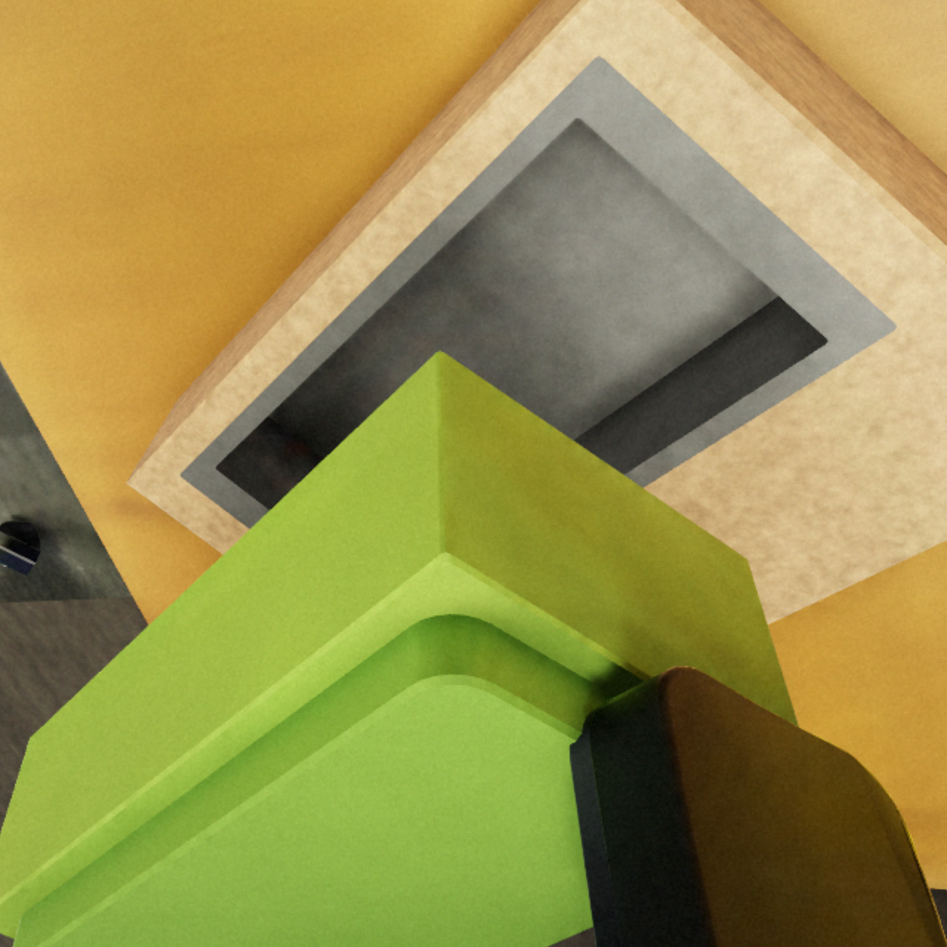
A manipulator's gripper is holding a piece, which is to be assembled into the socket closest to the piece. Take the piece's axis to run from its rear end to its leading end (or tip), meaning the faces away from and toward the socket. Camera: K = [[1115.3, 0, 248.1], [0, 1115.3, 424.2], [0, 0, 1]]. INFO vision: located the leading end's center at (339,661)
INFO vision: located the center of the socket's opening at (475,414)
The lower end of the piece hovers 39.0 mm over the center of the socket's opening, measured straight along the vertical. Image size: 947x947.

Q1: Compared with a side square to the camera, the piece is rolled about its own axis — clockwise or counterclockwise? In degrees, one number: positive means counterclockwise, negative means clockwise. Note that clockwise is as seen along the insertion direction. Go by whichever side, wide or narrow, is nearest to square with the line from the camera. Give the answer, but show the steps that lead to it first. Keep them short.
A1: Across its leading end, its midline runs from (192,582) to (473,733)
Square to the camera, that would run from (166,646) to (517,677)
So it's rolled about 35° clockwise
Answer: -35
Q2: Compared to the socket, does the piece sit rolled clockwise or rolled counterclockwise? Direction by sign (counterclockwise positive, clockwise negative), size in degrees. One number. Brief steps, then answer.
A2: Across its leading end, its midline runs from (192,582) to (473,733)
Matched to the socket, that would run from (192,583) to (474,732)
So it's rolled about 0°
Answer: 0
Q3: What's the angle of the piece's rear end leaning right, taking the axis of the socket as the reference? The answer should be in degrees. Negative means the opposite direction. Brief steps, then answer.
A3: Leading end at (339,661)
20 mm back along its center line: (324,873)
If it were straight, that would be at (271,860)
The difference has a component of 55.1 px right
At about 13.29 px/mm, that's 55.1 / 13.29 = 4.1 mm
Its rear end leans asin(4.1 / 20) = 12° that way, so its leading end points left
Answer: 12
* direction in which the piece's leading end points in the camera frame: [0.12, -0.65, 0.75]
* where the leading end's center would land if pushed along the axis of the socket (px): (428,402)
